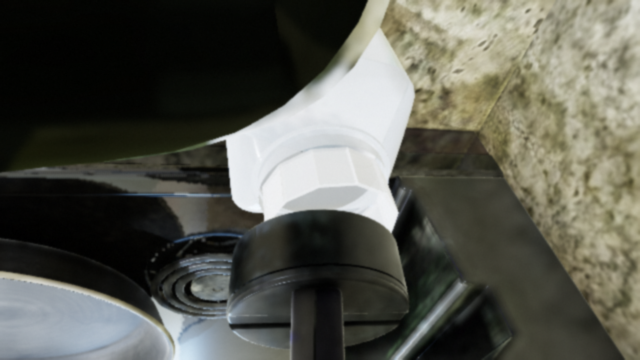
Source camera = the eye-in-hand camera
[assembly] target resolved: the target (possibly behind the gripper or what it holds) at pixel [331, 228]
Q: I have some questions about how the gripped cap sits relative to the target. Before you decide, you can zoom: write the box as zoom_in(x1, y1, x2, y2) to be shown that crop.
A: zoom_in(180, 60, 480, 360)
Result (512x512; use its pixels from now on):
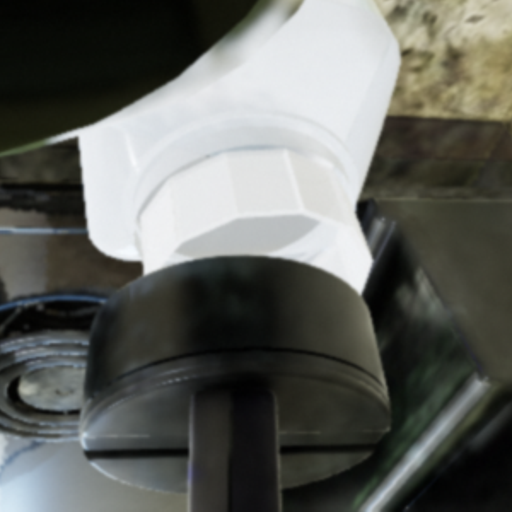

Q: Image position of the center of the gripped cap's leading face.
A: [231, 337]

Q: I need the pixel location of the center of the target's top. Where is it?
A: [259, 287]

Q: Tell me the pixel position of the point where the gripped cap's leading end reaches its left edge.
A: [94, 352]

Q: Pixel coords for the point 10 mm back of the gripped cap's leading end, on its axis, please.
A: [234, 383]

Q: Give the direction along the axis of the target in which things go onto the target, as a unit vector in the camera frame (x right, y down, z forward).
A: [-0.15, -0.72, 0.68]

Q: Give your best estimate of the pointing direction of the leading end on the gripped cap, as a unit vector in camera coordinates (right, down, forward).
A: [-0.06, -0.75, 0.66]

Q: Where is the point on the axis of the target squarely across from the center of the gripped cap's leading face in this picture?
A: [268, 332]

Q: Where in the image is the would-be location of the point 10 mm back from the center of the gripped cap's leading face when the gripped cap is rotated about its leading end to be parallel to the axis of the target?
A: [238, 382]

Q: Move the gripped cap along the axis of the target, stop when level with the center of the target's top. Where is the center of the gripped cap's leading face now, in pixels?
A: [224, 292]

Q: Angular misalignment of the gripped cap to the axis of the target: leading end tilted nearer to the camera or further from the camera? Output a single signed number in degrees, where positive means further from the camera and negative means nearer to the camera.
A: -1

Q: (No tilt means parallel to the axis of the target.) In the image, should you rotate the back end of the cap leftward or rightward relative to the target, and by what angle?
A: Rightward, 5°

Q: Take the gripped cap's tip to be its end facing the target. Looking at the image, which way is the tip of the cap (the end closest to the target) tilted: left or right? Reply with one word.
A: right
